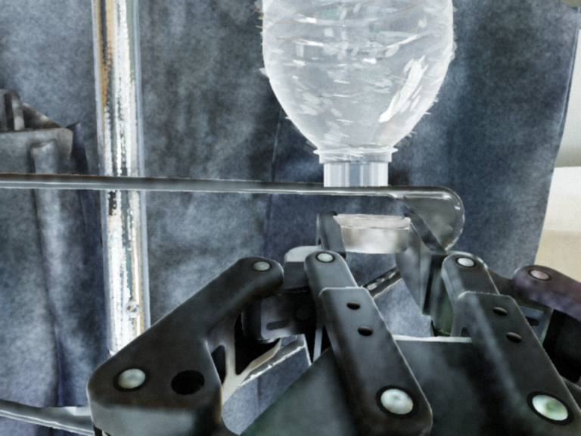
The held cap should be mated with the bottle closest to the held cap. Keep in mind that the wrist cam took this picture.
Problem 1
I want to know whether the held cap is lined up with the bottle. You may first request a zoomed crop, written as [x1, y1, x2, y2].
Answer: [290, 140, 440, 290]
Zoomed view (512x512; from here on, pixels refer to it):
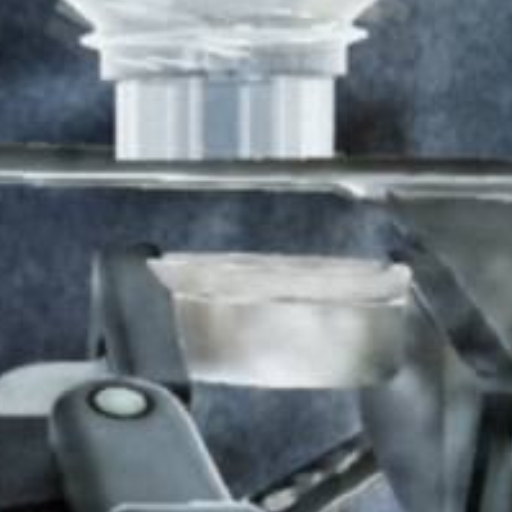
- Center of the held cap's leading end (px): (275, 261)
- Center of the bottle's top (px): (221, 158)
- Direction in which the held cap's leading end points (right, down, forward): [0.03, -1.00, -0.06]
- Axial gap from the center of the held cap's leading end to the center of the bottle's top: 11.1 mm
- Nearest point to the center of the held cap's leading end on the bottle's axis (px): (221, 264)
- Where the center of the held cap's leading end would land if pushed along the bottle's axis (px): (275, 158)

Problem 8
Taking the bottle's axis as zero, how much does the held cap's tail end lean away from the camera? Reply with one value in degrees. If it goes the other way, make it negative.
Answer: -1.1

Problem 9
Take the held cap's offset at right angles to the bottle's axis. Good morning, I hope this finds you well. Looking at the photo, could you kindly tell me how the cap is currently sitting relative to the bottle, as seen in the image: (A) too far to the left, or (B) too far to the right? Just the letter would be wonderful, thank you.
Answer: B

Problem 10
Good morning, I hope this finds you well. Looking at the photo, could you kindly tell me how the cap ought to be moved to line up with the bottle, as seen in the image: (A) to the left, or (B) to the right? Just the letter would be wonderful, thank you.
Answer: A

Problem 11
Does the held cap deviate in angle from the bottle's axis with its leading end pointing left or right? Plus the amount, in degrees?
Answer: Right, 2.0 degrees

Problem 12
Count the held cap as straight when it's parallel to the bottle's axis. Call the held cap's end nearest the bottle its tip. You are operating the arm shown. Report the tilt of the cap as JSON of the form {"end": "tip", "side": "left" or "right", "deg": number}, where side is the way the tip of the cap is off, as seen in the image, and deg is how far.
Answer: {"end": "tip", "side": "right", "deg": 2.0}
